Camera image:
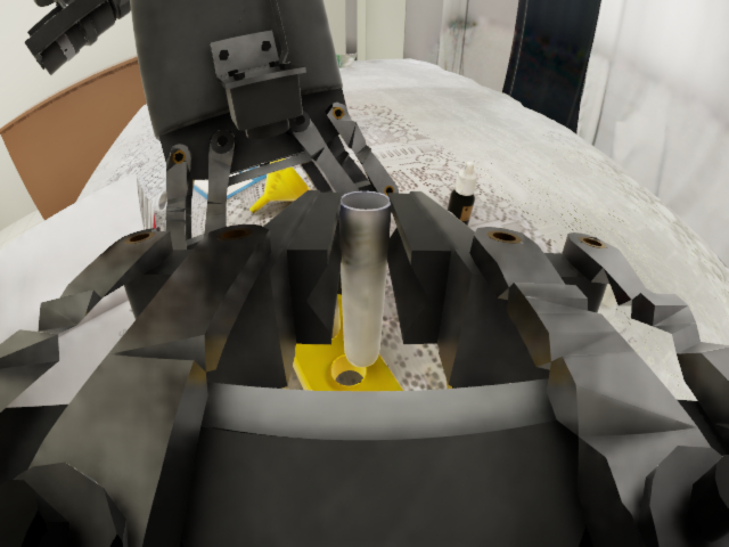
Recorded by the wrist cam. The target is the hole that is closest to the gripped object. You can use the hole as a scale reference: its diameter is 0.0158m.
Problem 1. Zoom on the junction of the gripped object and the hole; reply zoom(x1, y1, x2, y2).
zoom(250, 250, 440, 440)
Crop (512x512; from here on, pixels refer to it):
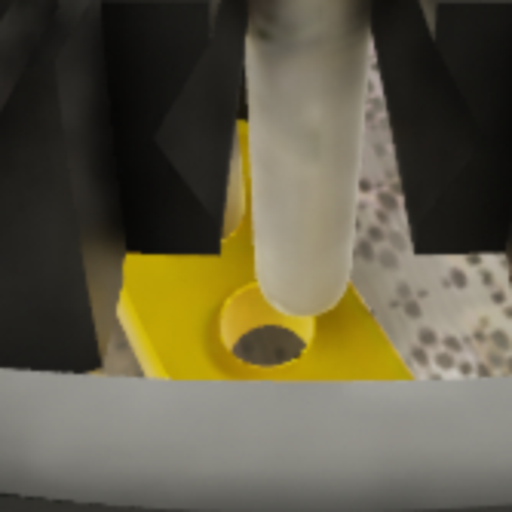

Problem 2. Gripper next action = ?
Tilt the gripped object's tail end 13° closer to the camera, pivoting on its leading end. Move the gripped object 6 mm left and 4 mm closer to the camera. Then push it straight in.

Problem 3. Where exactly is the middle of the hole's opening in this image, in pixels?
(267, 324)

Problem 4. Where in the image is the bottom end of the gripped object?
(302, 292)

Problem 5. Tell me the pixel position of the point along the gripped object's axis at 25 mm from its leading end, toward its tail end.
(305, 186)

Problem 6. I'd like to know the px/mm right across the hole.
5.8

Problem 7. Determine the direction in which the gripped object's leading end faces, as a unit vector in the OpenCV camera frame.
[-0.02, 0.82, 0.58]

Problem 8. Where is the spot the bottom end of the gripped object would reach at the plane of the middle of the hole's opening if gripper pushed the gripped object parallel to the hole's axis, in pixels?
(302, 304)

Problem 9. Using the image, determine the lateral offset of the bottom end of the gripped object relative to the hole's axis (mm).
7
